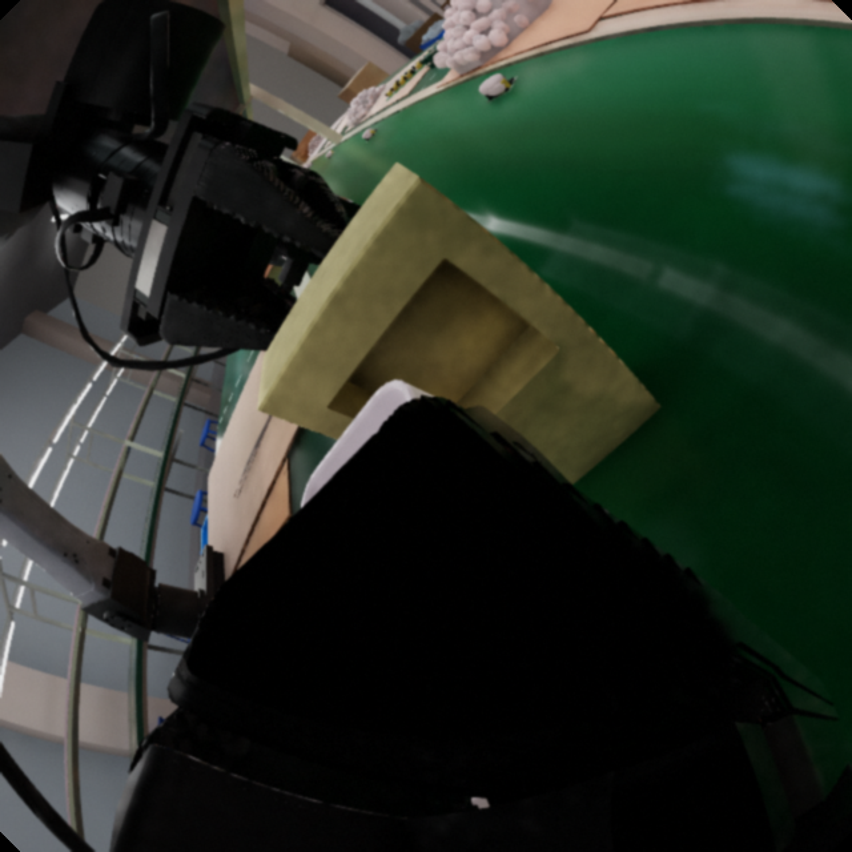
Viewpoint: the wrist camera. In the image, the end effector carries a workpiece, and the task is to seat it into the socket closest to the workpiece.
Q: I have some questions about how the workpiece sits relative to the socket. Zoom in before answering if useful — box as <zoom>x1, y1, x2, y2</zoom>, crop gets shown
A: <zoom>220, 230, 680, 690</zoom>
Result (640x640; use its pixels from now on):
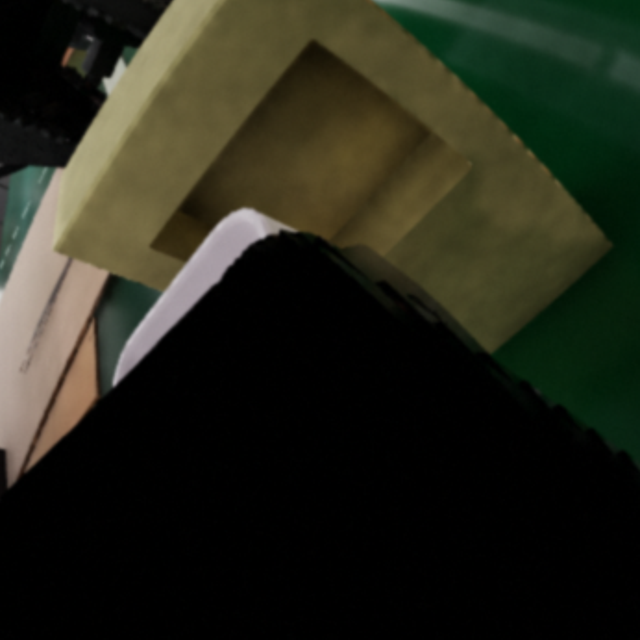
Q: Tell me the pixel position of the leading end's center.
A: x=269, y=320
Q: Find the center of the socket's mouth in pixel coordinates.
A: x=318, y=202
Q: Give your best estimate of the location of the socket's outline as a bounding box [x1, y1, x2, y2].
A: [148, 37, 474, 316]
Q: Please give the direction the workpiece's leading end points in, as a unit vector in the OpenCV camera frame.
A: [-0.24, -0.68, 0.69]
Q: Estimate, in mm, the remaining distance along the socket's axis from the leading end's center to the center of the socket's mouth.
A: 12.7 mm
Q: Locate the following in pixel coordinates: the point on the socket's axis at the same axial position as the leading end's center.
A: x=340, y=248
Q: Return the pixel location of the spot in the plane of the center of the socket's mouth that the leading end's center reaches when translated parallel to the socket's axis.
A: x=254, y=272
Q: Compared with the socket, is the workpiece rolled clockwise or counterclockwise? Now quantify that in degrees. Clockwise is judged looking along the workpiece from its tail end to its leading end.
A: counterclockwise, 0.4°
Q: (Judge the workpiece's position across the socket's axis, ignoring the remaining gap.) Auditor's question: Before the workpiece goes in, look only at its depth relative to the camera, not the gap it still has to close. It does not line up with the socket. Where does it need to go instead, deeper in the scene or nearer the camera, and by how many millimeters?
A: Nearer the camera, 11.1 mm
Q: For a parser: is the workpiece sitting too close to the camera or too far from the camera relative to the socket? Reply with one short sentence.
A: It is too far from the camera.
